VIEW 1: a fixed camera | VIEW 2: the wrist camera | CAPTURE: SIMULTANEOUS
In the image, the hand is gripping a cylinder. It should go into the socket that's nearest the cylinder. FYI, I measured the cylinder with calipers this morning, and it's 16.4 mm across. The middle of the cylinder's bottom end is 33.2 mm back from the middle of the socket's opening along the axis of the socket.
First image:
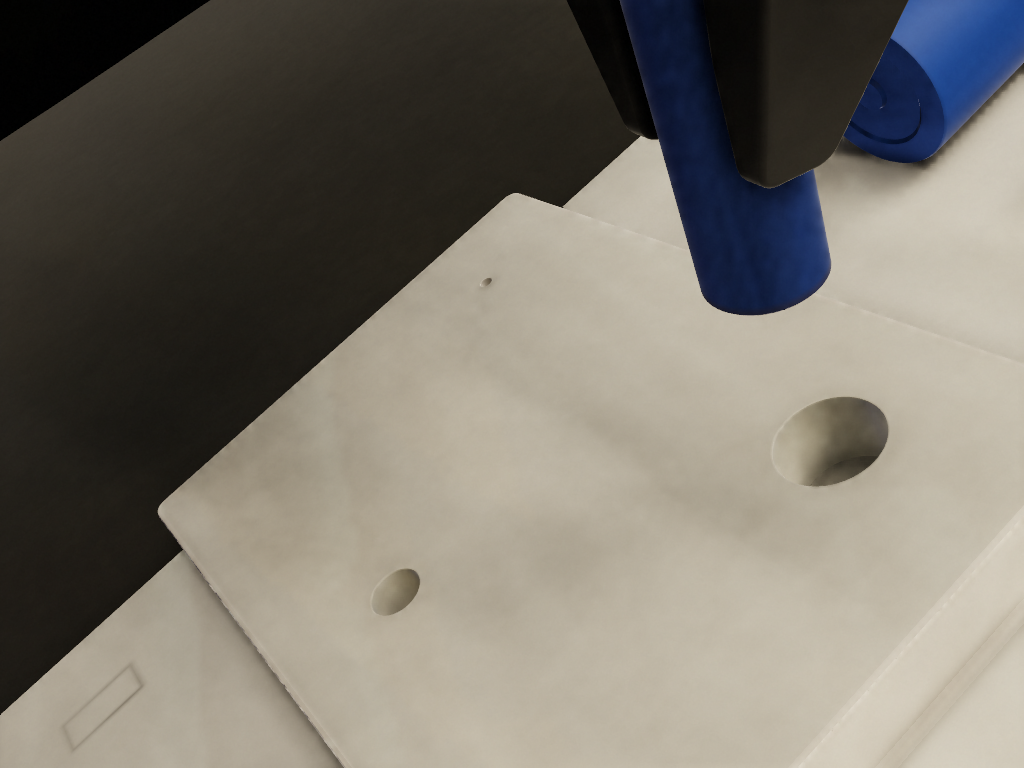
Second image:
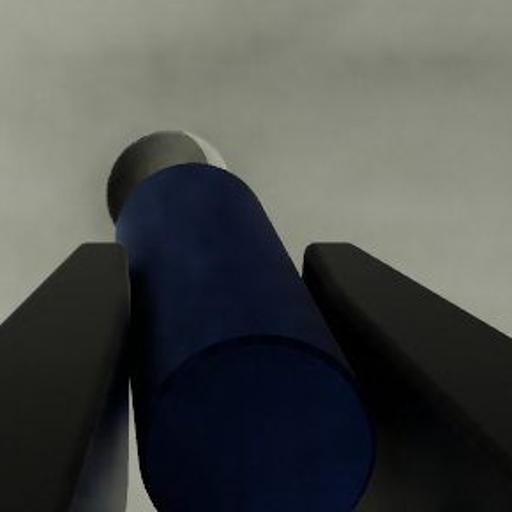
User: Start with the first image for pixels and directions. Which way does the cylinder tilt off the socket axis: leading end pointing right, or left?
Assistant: left
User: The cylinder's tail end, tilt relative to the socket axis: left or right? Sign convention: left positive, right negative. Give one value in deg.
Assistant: -9
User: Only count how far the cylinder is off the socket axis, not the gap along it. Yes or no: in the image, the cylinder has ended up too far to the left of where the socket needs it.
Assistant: No
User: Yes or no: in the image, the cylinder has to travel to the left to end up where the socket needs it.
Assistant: Yes
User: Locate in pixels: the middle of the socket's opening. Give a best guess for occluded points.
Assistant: (828, 439)
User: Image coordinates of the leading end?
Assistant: (765, 276)
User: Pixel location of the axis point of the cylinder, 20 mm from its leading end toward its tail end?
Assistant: (733, 141)
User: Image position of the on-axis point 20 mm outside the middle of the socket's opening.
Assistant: (782, 343)
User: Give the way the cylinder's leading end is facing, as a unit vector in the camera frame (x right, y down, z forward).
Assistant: [0.31, 0.73, 0.61]
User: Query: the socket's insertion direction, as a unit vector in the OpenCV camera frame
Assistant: [0.46, 0.68, 0.57]
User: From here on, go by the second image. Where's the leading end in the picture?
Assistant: (191, 236)
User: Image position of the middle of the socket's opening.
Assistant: (169, 193)
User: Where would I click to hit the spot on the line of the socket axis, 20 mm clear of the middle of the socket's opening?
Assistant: (196, 214)
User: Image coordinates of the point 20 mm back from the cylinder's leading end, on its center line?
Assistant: (211, 301)
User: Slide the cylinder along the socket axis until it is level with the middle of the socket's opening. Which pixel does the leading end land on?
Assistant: (146, 195)
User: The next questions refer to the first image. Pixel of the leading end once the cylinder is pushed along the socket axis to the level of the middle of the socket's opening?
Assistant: (845, 446)
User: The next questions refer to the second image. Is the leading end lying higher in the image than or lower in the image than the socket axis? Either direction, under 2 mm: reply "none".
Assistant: none
